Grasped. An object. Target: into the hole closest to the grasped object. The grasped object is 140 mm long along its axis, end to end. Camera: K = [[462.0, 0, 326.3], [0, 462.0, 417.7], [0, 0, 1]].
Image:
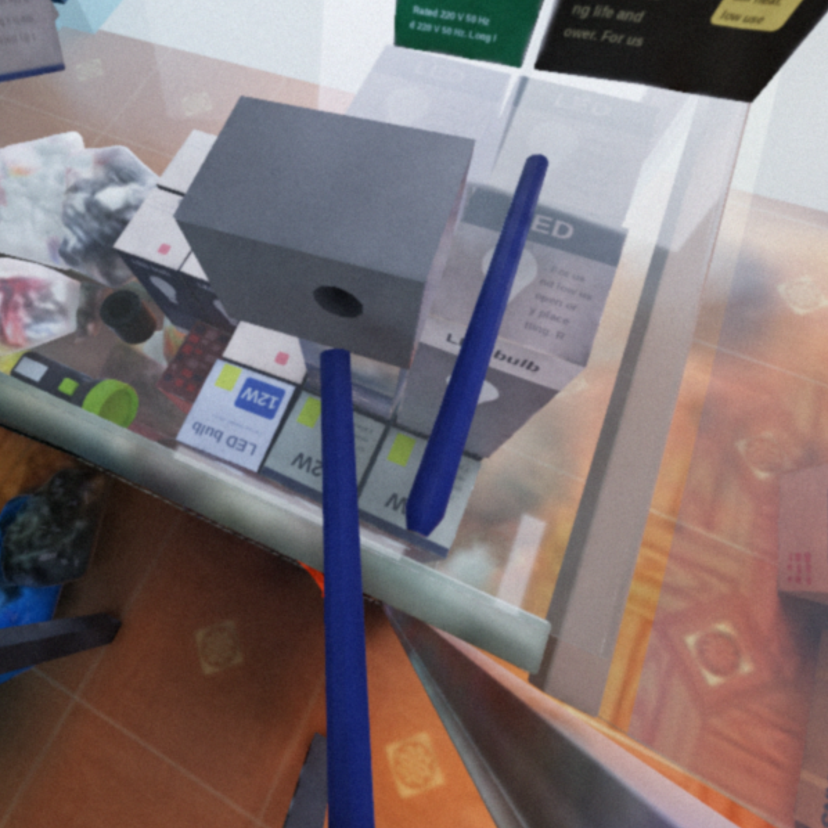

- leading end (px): (335, 354)
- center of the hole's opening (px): (337, 302)
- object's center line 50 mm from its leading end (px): (342, 556)
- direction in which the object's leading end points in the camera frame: [-0.03, -0.98, 0.21]
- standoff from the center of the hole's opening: 13.3 mm
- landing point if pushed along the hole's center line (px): (352, 310)
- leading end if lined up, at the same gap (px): (319, 346)
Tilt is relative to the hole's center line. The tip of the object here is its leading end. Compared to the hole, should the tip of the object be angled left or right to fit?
Right.
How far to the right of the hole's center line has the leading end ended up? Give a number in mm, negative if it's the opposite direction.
4.4
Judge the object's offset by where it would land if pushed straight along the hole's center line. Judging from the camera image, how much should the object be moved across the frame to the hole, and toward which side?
4.4 mm toward the left
